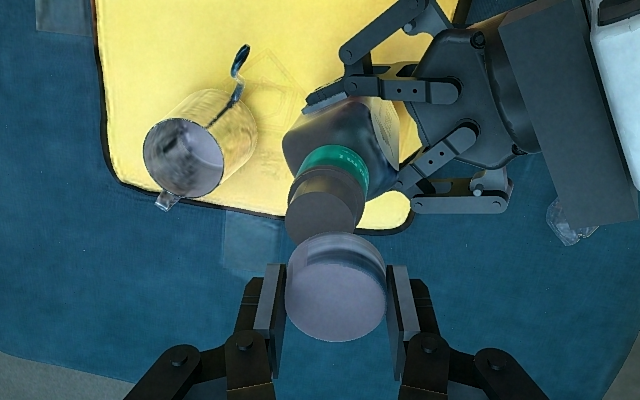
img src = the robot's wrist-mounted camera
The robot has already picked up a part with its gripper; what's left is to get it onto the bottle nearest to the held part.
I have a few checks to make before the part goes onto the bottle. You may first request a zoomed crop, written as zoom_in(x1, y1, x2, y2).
zoom_in(220, 120, 430, 330)
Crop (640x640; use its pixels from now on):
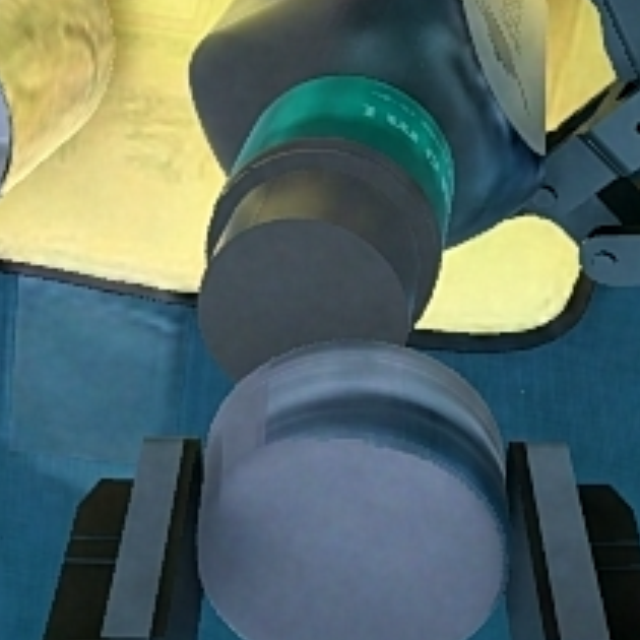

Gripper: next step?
Swing the part's back end 8.1 degrees left and 2.5 degrees to the near side, pivoting on its leading end. Shift the part 13 mm left and 4 mm to the near side. Then guide it straight on.
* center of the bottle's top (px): [302, 317]
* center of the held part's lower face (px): [353, 462]
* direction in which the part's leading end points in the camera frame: [0.03, -0.49, 0.87]
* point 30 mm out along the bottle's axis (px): [265, 423]

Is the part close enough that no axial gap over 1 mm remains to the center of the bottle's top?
no
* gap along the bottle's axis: 27 mm
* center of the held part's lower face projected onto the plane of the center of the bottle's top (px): [377, 364]
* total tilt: 8.4 degrees
